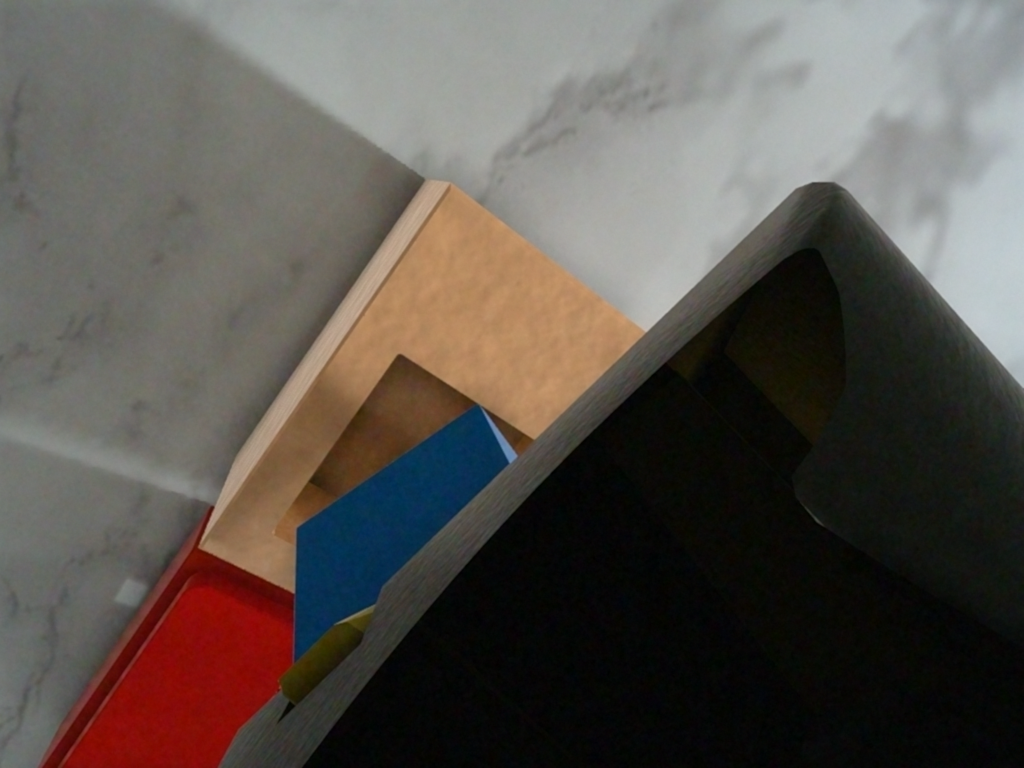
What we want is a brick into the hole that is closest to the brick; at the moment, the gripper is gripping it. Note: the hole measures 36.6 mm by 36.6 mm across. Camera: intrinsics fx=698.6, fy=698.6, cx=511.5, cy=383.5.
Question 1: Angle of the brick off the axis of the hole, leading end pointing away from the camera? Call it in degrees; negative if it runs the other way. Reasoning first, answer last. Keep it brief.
Leading end at (447, 534)
10 mm back along its center line: (459, 576)
If it were straight, that would be at (455, 569)
The difference has a component of 8.0 px further from the camera
At about 6.22 px/mm, that's 8.0 / 6.22 = 1.3 mm
Its back end leans asin(1.3 / 10) = 7° that way, so its leading end points nearer to the camera
Answer: -7

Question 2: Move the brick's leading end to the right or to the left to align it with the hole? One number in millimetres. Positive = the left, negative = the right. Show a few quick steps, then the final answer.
Leading end at (447, 534), hole at (427, 498)
Gap along the axis ≈ 12.5 mm
Pushed straight in, it lands at (438, 498)
Its miss has a component of 9.9 px to the right
Scale that way ≈ 6.0 px/mm
Offset = 9.9 / 6.0 = 1.6 mm
Answer: 1.6

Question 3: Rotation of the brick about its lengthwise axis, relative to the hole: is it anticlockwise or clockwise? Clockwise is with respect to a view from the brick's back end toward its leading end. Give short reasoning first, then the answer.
Across its leading end, its midline runs from (361, 592) to (532, 476)
Matched to the hole, that would run from (387, 609) to (509, 455)
So it's rolled about 20° clockwise
Answer: Clockwise

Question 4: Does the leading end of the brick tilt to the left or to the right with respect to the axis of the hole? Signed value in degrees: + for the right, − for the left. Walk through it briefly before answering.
Leading end at (447, 534)
10 mm back along its center line: (459, 576)
If it were straight, that would be at (455, 569)
The difference has a component of 2.3 px to the right
At about 7.26 px/mm, that's 2.3 / 7.26 = 0.3 mm
Its back end leans asin(0.3 / 10) = 2° that way, so its leading end points to the left
Answer: -2

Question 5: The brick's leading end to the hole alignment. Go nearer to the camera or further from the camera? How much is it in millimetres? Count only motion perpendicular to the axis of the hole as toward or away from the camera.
0.4 mm nearer

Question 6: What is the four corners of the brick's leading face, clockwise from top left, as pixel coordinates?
(294, 527), (478, 402), (579, 540), (420, 648)

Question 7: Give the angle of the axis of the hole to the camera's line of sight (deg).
27

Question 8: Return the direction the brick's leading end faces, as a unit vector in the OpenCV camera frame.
[-0.26, -0.40, 0.88]

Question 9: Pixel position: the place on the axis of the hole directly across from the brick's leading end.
(435, 534)
